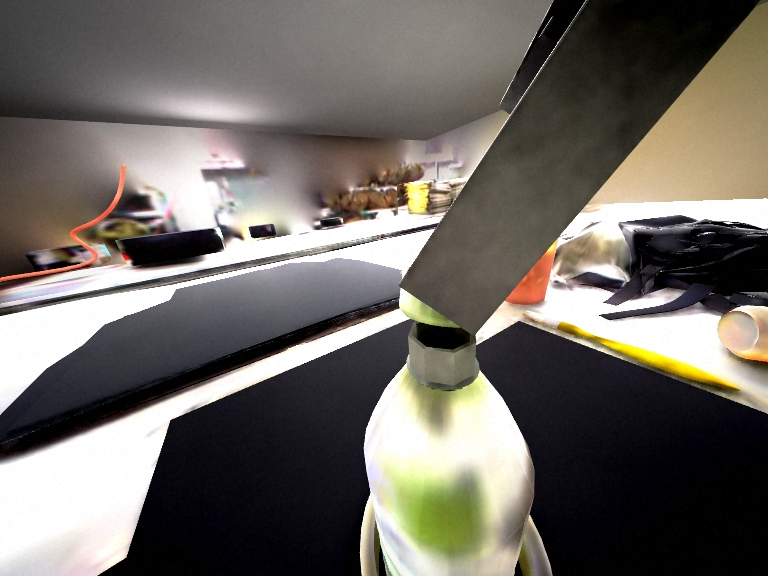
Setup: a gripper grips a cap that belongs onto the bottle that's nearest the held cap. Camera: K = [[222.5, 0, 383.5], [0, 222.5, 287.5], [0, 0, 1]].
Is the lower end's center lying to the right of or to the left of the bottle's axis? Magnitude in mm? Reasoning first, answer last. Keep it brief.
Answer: Lower end at [439, 314], bottle at [442, 331]
Gap along the axis ≈ 5.2 mm
Pushed straight on, it lands at [439, 327]
Its miss has a component of 2.5 px left
Scale that way ≈ 2.92 px/mm
Offset = 2.5 / 2.92 = 0.9 mm
Answer: 0.9 mm left
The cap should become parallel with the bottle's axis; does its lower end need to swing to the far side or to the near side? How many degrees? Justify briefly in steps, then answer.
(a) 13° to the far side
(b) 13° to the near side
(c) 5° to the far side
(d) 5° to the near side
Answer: If it were straight, the cap would be seen about 62° from end-on
It's seen about 75° from end-on
Its top leans 75 - 62 = 13° to the far side, so its lower end points to the near side
Answer: a
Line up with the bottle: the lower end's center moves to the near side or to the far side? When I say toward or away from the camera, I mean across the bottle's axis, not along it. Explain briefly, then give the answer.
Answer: Lower end at [439, 314], bottle at [442, 331]
Gap along the axis ≈ 5.2 mm
Pushed straight on, it lands at [439, 327]
Its miss has a component of 4.3 px to the far side
Scale that way ≈ 1.52 px/mm
Offset = 4.3 / 1.52 = 2.8 mm
Answer: Near side
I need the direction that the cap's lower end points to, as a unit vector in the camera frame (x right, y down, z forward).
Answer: [-0.07, 0.98, 0.17]
